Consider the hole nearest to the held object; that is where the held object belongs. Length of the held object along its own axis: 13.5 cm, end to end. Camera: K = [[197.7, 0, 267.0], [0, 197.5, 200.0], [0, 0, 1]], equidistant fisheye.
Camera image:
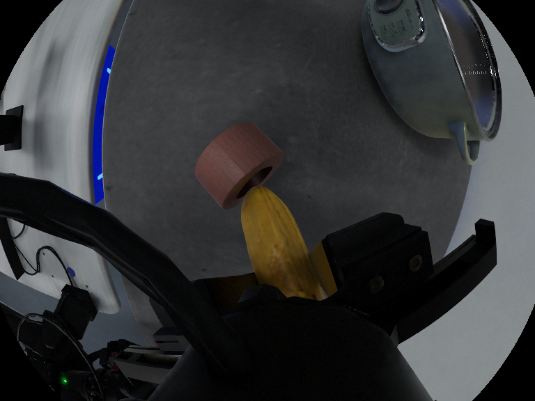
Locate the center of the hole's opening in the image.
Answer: (254, 182)

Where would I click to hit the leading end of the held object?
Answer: (253, 187)

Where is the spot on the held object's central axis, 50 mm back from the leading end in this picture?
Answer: (279, 255)

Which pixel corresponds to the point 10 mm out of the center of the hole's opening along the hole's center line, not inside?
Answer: (263, 192)

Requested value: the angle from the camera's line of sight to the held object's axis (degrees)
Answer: 70.4°

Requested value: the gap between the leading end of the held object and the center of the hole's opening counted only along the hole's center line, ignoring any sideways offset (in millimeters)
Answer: 3.1 mm

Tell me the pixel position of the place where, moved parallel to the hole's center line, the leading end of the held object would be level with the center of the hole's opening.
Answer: (250, 184)

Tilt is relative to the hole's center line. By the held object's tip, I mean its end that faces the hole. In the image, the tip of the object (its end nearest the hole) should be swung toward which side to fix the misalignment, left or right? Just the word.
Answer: left

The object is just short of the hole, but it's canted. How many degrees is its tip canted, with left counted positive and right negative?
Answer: -20.1°

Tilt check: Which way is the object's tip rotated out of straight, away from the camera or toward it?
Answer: The tip is rotated 9.7° away from the camera.

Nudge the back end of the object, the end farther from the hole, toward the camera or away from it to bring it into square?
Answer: Away from it

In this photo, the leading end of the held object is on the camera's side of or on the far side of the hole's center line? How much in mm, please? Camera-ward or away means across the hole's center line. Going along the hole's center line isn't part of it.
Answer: Unclear from this view: probably between 13.0 mm to the camera's side and 2.0 mm to the far side. I'd look again from closer, or from another side.
